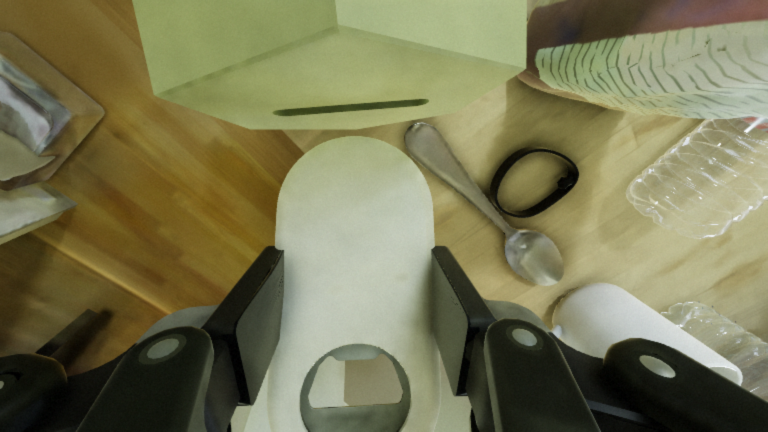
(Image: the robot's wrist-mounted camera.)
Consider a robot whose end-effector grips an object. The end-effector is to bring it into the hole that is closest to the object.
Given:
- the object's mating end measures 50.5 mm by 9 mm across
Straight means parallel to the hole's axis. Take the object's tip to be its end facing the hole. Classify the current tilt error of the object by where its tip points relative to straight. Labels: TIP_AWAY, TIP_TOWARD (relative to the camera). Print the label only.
TIP_AWAY
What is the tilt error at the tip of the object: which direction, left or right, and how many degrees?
Right, 6°
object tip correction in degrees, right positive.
-6
